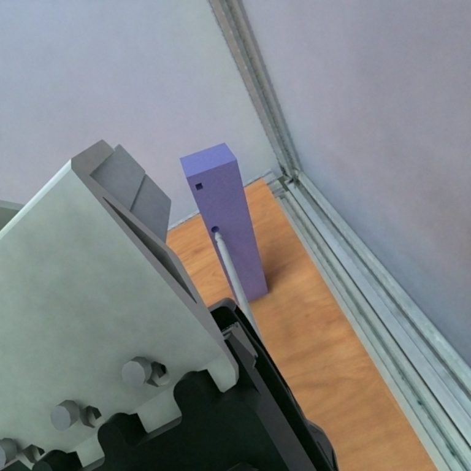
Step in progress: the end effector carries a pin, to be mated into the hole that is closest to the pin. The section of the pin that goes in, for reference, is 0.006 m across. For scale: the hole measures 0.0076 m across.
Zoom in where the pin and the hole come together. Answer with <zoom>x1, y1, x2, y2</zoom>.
<zoom>170, 190, 270, 290</zoom>
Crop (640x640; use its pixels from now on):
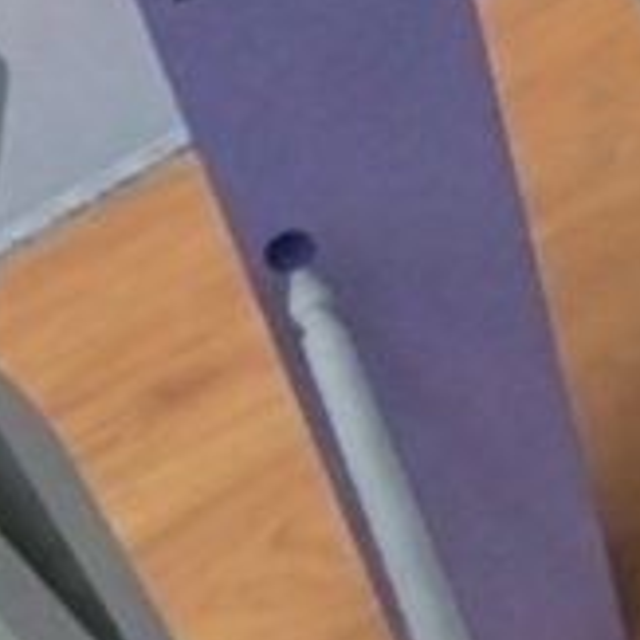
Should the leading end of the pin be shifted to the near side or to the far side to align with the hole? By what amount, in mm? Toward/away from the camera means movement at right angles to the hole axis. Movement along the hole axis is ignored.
0 mm
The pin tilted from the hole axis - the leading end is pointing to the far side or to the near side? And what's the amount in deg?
11° to the near side
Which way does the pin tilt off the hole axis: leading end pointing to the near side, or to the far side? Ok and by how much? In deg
11° to the near side
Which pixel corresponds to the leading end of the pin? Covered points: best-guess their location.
(299, 273)
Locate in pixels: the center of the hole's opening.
(290, 251)
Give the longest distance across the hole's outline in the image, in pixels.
54
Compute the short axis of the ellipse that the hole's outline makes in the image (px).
42
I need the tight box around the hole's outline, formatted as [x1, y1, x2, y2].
[263, 229, 316, 273]
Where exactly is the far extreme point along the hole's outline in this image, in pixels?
(297, 271)
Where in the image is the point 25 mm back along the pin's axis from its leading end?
(354, 415)
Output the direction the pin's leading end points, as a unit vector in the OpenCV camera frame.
[-0.32, -0.74, 0.59]
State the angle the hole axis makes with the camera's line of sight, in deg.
40
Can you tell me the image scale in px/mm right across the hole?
7.2
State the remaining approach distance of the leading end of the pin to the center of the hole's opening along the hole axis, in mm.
5 mm
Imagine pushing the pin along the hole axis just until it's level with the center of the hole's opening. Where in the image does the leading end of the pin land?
(291, 251)
